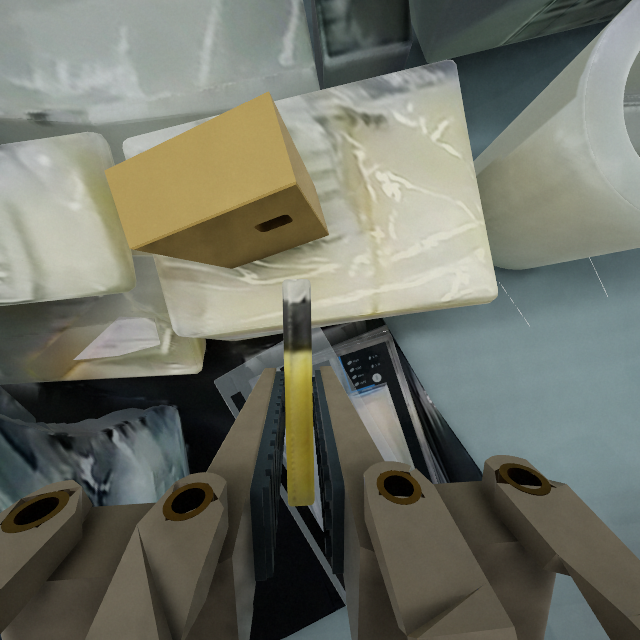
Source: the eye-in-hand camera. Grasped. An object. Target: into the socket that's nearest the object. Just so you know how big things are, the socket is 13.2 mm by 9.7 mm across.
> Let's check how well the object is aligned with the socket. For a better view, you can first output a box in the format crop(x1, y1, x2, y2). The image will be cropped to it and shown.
crop(170, 100, 430, 360)
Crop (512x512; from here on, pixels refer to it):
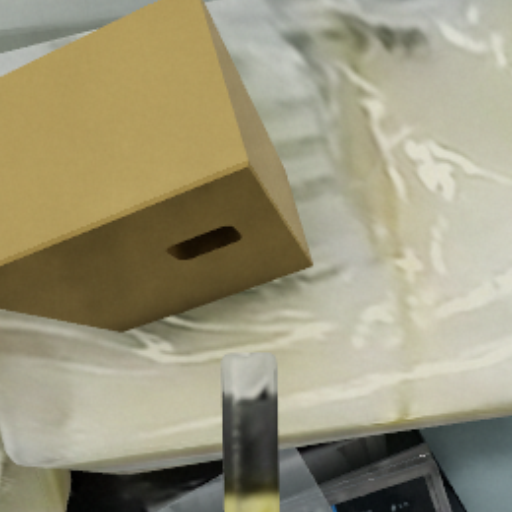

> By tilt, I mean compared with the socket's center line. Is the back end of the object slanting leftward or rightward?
It slants leftward.

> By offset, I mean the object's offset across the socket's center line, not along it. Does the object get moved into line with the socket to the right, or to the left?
left

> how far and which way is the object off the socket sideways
2 mm right

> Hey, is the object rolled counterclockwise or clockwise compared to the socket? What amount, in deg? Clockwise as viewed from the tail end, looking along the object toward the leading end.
Clockwise, 14 degrees

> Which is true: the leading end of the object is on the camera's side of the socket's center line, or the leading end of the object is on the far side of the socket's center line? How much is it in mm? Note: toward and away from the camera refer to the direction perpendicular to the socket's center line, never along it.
Camera's side, 3 mm

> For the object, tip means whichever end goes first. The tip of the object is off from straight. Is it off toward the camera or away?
toward

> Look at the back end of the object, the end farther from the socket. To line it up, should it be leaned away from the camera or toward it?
Toward it
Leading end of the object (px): (249, 353)
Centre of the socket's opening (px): (204, 243)
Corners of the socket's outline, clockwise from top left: (161, 249), (230, 223), (245, 238), (182, 262)
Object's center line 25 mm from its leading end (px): (252, 490)
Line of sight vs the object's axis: 86 degrees
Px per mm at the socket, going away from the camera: 1.9
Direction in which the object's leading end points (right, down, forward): [-0.02, -1.00, -0.07]
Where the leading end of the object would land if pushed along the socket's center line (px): (213, 235)
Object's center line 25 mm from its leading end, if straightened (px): (289, 485)
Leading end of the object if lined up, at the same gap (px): (239, 358)
